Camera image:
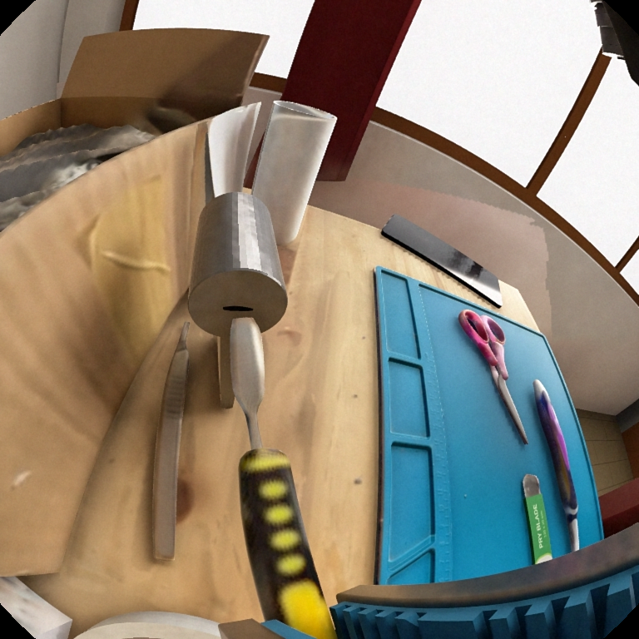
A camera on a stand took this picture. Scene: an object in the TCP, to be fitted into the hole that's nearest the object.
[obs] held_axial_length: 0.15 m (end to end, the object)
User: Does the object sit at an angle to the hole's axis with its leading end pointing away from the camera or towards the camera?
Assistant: away
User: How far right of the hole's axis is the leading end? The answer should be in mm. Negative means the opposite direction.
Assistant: 1
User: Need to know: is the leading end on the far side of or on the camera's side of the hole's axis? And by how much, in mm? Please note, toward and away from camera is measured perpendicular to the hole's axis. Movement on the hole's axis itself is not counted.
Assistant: camera's side, 5 mm
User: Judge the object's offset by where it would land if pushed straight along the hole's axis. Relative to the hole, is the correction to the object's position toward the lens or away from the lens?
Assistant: Away from the lens
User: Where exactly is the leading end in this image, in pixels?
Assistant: [243, 318]
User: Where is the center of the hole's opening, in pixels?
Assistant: [238, 308]
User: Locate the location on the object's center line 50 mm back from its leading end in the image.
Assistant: [277, 524]
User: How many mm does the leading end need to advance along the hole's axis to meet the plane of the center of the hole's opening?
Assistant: 8 mm
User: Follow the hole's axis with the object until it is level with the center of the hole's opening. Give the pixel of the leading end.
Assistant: [241, 296]
